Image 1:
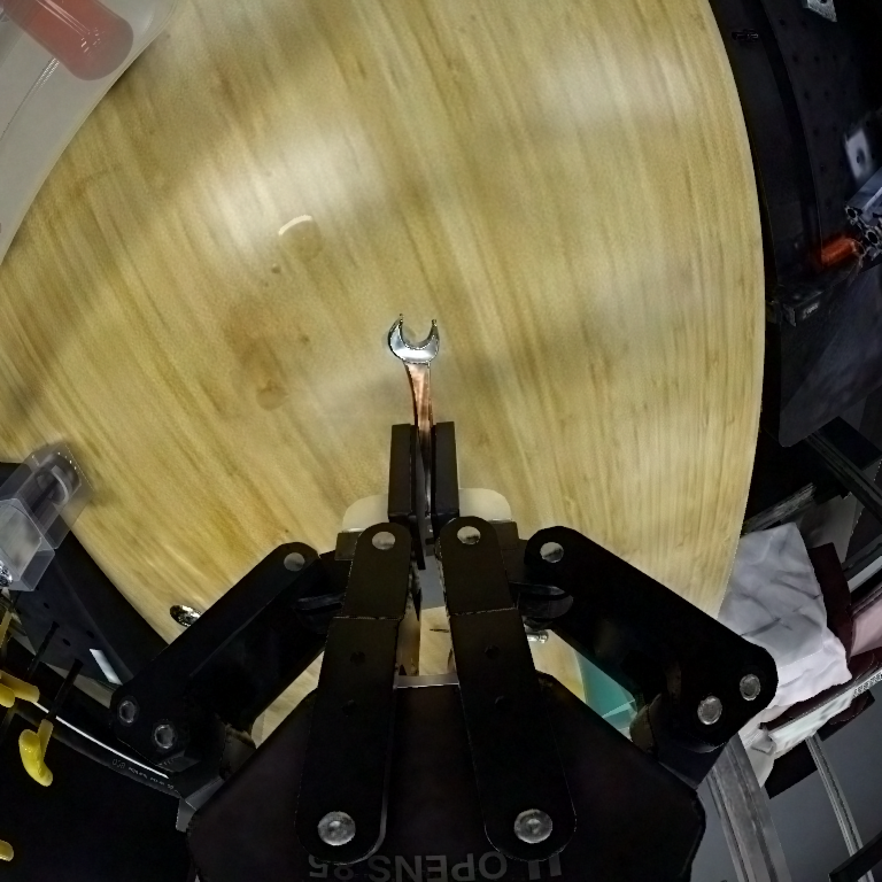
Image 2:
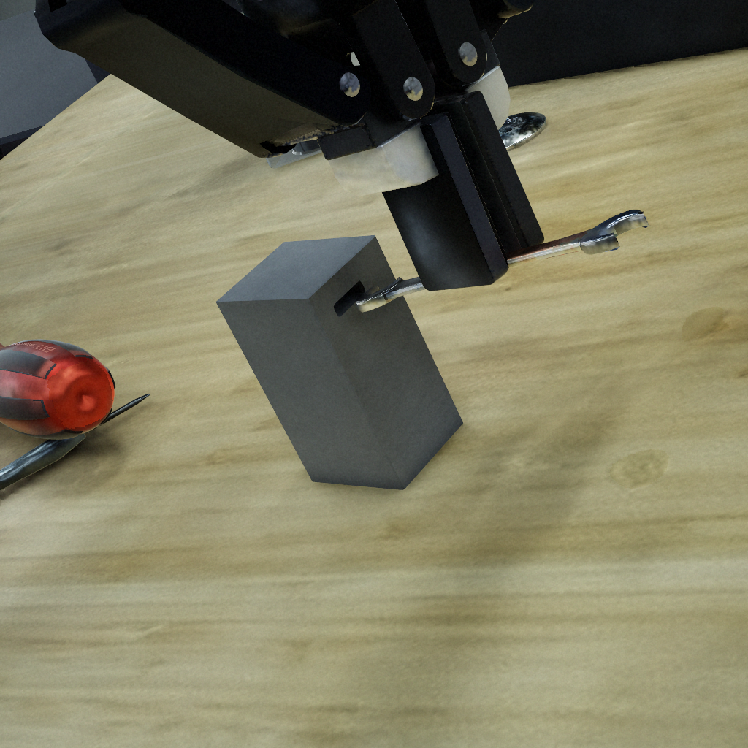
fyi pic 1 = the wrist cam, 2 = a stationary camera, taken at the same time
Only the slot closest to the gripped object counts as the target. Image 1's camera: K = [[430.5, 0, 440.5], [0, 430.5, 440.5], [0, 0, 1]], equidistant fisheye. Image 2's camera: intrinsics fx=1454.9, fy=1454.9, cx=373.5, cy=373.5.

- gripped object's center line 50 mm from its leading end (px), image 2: (504, 261)
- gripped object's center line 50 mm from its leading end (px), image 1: (425, 434)

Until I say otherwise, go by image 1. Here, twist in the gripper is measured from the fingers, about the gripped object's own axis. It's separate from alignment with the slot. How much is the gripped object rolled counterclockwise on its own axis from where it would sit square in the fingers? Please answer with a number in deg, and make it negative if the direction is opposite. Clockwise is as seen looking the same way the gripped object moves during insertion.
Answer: 1
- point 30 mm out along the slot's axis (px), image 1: (428, 479)

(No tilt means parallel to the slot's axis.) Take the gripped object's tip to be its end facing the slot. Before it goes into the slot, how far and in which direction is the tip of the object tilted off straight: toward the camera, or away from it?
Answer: 11° away from the camera

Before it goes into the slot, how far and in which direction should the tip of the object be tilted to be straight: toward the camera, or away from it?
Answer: 11° toward the camera
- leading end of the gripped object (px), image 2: (364, 298)
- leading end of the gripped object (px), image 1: (438, 530)

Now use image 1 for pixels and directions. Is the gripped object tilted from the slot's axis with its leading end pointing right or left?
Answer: left
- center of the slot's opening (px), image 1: (439, 539)
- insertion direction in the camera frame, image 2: [-0.72, -0.01, 0.70]

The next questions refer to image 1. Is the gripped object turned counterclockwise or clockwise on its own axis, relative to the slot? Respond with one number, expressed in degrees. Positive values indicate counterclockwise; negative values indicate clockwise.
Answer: -3
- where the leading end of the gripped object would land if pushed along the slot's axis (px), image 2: (349, 299)
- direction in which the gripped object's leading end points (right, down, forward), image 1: [0.07, 0.71, 0.70]
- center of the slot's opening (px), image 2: (349, 298)
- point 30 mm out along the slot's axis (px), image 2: (442, 295)
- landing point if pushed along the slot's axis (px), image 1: (440, 539)

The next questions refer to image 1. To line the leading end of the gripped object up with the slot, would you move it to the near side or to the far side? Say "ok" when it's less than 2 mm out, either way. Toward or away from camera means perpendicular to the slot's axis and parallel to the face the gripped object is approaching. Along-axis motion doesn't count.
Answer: ok

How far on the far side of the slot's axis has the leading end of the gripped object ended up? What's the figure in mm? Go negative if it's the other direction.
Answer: 0.1
